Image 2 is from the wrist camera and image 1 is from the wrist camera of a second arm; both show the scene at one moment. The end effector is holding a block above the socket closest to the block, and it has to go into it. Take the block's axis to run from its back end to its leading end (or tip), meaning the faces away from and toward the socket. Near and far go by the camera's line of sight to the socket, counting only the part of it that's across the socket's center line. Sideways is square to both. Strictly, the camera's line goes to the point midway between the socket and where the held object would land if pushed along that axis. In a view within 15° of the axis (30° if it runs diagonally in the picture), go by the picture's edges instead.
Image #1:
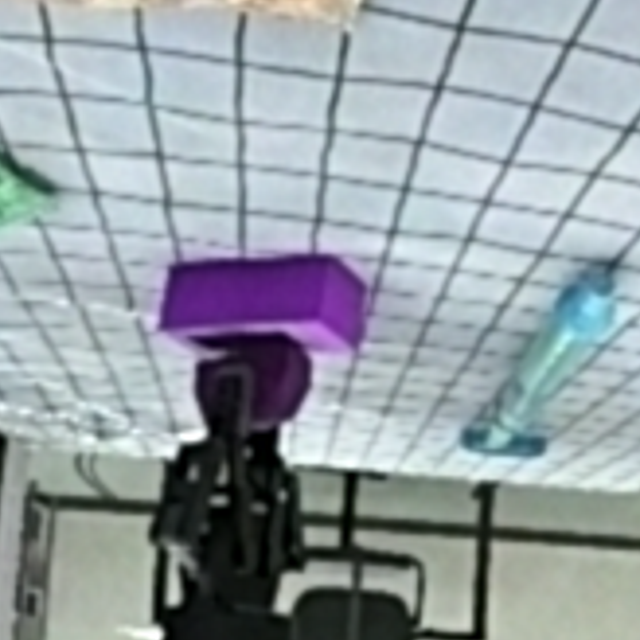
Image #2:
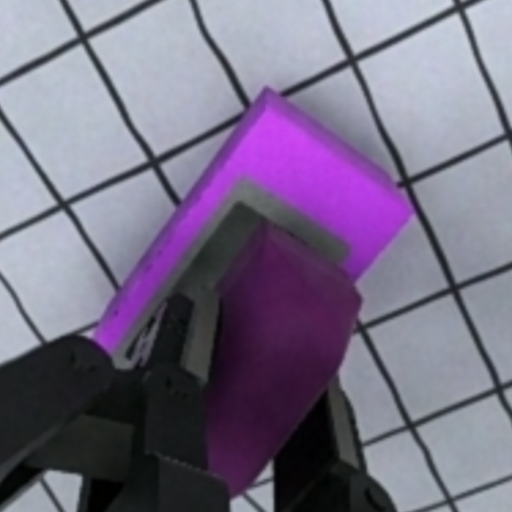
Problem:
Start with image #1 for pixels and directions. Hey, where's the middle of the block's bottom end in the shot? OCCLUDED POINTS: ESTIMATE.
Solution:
(253, 359)
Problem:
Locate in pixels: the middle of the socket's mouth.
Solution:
(245, 341)
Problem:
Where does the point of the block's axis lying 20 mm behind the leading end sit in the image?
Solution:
(252, 394)
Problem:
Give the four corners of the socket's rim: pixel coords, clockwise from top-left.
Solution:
(182, 335), (282, 329), (308, 348), (211, 352)
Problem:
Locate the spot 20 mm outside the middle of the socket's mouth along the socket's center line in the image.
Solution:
(240, 377)
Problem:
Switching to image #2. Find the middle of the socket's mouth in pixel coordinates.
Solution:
(222, 309)
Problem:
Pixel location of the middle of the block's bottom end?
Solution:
(246, 330)
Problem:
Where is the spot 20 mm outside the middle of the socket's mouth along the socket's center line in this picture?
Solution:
(217, 348)
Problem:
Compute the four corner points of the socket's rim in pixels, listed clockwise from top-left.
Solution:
(238, 197), (330, 259), (207, 407), (120, 355)
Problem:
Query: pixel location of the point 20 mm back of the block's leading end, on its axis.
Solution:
(250, 368)
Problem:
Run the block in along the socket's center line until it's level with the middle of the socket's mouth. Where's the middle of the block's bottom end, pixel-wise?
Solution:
(247, 315)
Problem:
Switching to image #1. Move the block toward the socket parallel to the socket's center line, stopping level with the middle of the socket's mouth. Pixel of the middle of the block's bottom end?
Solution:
(255, 345)
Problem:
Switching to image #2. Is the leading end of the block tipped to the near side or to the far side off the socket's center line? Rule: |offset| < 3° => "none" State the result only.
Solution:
far side
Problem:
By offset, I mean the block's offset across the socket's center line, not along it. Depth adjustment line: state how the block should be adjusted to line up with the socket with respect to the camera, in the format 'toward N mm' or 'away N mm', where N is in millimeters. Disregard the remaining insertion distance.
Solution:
toward 1.5 mm
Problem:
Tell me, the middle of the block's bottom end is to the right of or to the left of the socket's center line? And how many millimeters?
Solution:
7.8 mm right
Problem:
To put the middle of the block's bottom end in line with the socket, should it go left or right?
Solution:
left
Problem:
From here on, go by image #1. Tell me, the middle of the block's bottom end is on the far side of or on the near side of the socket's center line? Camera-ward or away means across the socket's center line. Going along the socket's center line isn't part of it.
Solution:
far side
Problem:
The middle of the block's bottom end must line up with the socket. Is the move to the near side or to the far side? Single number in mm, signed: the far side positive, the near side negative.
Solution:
-5.1
